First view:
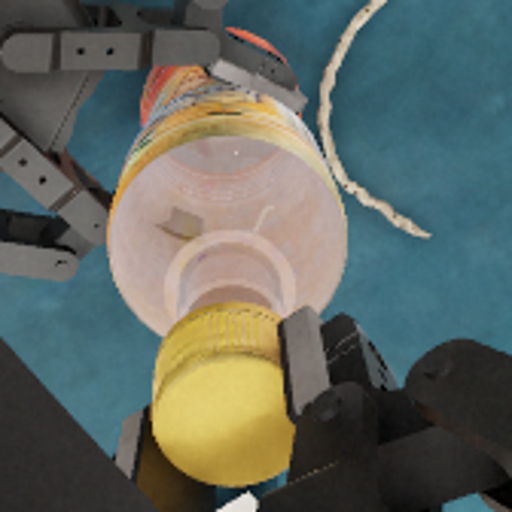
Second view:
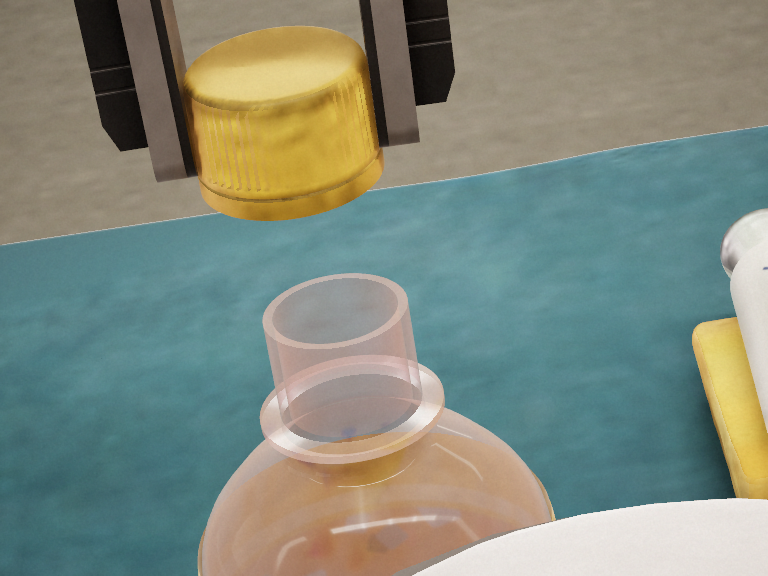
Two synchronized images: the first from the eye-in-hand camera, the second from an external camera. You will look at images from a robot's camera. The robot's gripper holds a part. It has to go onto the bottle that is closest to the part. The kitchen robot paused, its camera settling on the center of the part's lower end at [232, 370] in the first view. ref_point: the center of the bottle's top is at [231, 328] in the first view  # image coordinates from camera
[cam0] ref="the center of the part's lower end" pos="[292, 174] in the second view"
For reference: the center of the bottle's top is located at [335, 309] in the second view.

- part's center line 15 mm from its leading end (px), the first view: [232, 409]
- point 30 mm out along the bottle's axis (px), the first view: [233, 396]
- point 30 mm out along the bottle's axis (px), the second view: [309, 154]
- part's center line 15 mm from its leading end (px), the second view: [277, 92]
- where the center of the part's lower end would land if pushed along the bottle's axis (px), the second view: [317, 326]
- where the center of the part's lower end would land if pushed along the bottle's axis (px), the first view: [230, 306]
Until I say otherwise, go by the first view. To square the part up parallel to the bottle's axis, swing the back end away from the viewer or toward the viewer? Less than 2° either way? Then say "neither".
neither
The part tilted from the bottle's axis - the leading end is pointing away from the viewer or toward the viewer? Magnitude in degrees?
away, 1°
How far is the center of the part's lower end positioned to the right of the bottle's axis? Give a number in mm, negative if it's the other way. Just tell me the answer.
-0.1
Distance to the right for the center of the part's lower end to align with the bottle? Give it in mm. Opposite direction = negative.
0.1
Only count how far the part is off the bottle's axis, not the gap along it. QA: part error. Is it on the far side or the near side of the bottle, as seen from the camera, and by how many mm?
Near side, 5.7 mm
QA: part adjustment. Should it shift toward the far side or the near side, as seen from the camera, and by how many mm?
Far side, 5.7 mm
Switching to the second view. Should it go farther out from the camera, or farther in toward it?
Farther out from the camera, 4.6 mm.
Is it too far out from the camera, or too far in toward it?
Too far in toward the camera, 4.6 mm.
